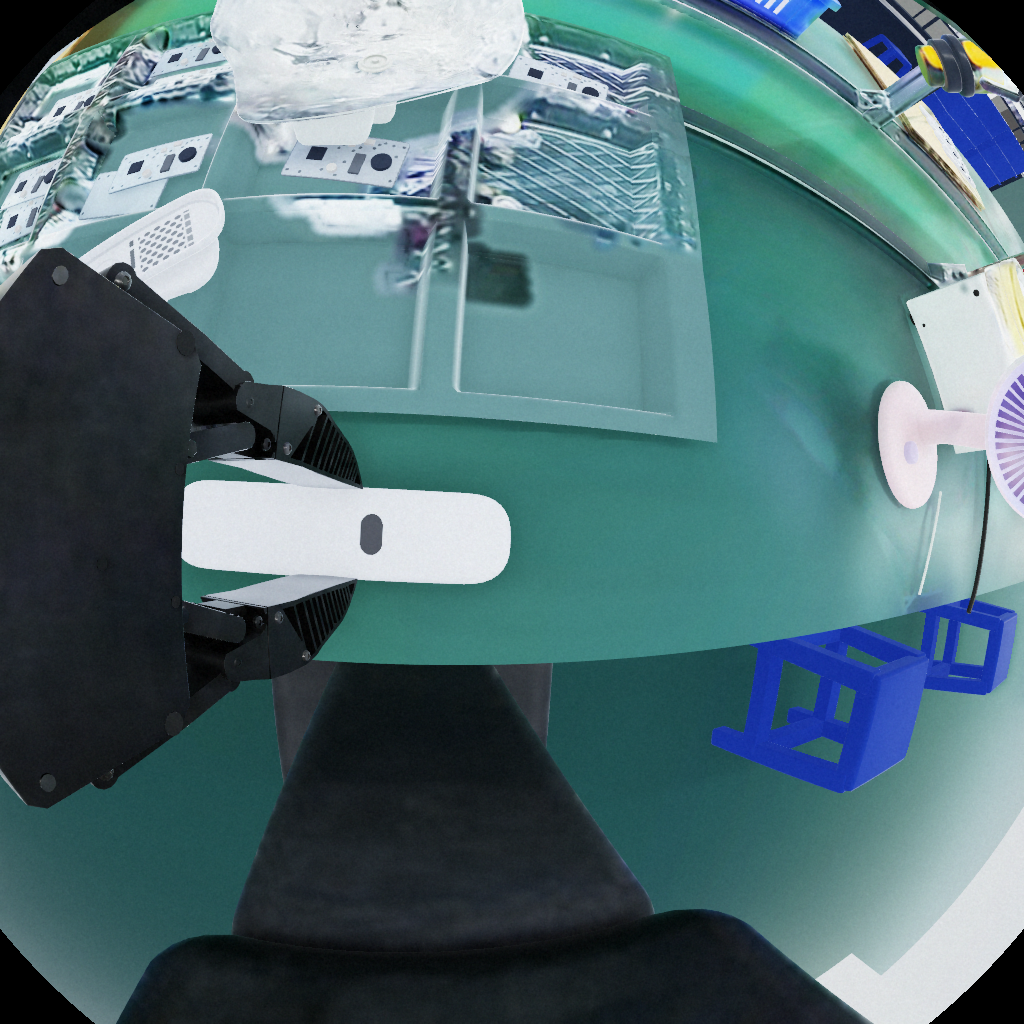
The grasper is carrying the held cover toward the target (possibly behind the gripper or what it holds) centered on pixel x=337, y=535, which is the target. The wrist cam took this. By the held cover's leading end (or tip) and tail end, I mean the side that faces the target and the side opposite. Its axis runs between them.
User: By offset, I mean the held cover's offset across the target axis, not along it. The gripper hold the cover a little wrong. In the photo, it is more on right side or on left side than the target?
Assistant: Left side

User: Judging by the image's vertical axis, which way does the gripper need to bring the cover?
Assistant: Down

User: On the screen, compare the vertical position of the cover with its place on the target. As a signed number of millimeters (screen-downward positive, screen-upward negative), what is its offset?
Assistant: -1.5 mm

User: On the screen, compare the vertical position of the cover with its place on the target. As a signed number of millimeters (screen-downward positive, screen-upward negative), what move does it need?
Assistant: +1.5 mm
